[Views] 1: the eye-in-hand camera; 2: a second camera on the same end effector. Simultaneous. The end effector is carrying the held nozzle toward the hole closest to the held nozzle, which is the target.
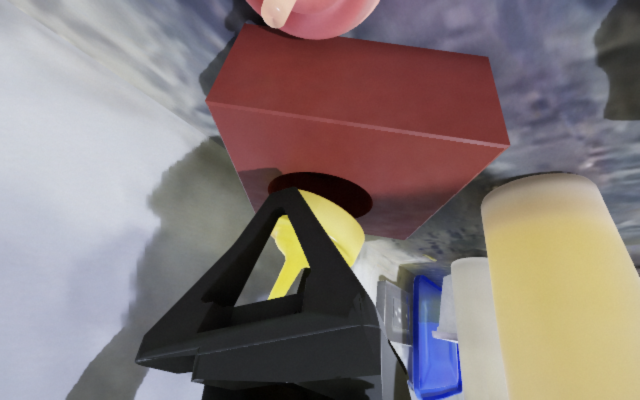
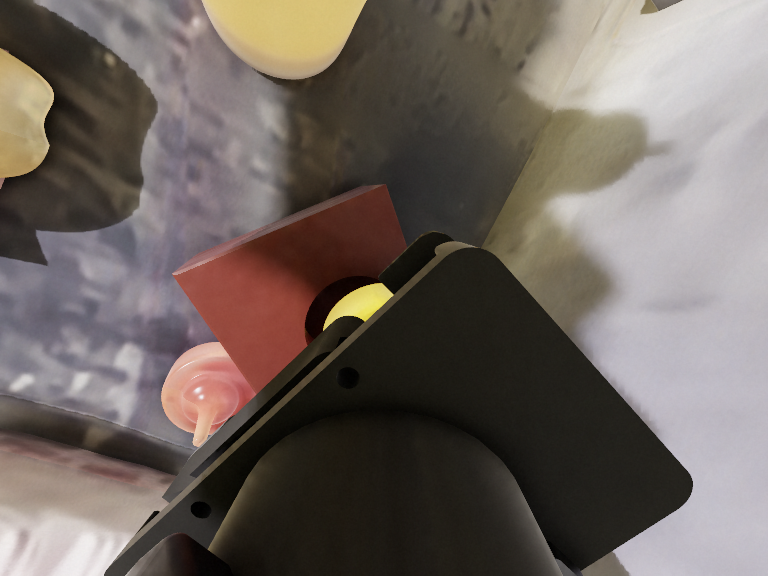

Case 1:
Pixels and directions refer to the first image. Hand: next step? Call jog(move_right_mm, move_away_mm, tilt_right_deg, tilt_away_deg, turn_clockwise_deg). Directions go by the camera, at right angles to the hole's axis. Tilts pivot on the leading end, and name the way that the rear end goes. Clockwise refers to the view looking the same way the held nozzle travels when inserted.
jog(-1.2, -6.9, 18, 3, 0)

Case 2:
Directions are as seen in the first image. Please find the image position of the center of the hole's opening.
[319, 200]

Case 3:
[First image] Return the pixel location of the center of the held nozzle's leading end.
[318, 220]

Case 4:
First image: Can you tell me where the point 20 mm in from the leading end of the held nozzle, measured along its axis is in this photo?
[301, 249]

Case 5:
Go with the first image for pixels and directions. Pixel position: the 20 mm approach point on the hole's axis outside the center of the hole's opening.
[313, 233]

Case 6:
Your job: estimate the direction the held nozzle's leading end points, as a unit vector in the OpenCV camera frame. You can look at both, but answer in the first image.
[0.44, -0.76, 0.48]

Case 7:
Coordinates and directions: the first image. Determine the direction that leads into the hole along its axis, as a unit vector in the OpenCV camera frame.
[0.15, -0.88, 0.46]

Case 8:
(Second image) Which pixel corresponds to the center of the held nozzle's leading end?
[373, 327]

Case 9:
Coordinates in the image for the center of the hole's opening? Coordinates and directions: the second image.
[357, 327]

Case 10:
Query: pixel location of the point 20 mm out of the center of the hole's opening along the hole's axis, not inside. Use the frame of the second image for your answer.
[368, 344]

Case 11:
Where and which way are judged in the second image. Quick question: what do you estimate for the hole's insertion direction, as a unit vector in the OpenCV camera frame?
[-0.33, -0.28, 0.90]

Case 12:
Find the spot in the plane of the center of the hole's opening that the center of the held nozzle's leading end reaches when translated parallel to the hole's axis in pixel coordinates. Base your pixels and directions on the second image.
[368, 320]

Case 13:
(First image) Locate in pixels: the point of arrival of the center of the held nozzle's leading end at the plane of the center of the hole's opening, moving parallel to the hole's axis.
[320, 205]

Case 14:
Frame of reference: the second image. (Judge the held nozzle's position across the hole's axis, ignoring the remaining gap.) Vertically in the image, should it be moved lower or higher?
Lower

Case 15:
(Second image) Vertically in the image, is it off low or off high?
High
